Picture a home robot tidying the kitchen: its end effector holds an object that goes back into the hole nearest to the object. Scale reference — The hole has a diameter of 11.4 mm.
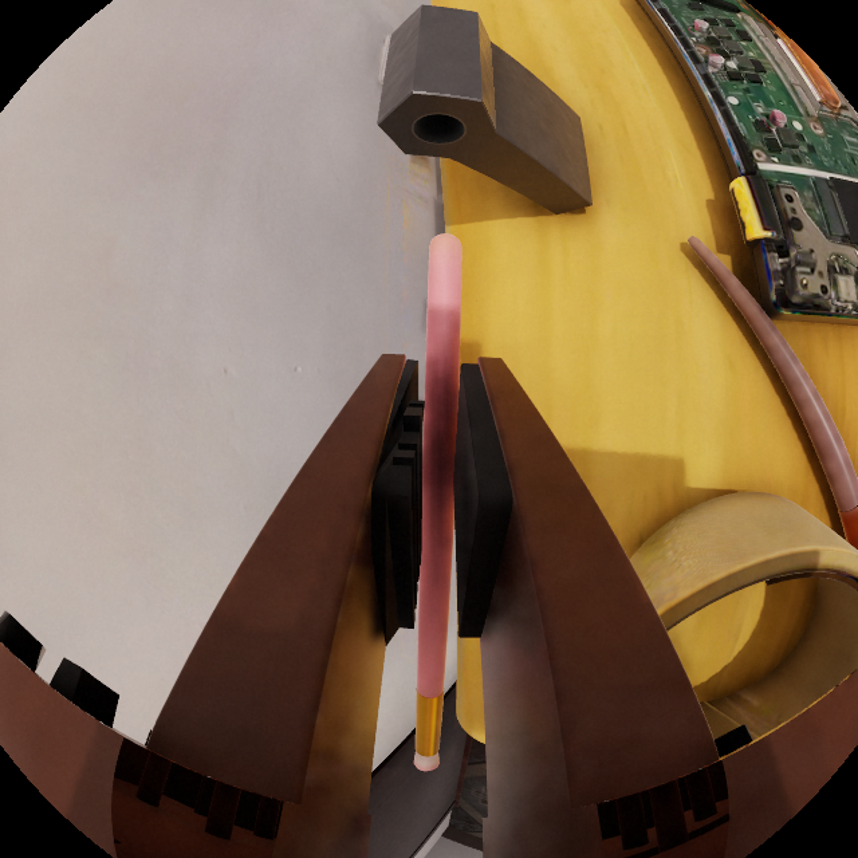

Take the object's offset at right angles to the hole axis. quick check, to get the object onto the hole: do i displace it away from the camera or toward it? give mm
toward the camera, 3.4 mm

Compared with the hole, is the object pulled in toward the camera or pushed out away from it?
Pushed out

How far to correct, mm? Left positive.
2.3 mm

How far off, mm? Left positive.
-2.3 mm

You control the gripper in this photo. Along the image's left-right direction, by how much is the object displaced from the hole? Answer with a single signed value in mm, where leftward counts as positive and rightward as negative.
-2.3 mm
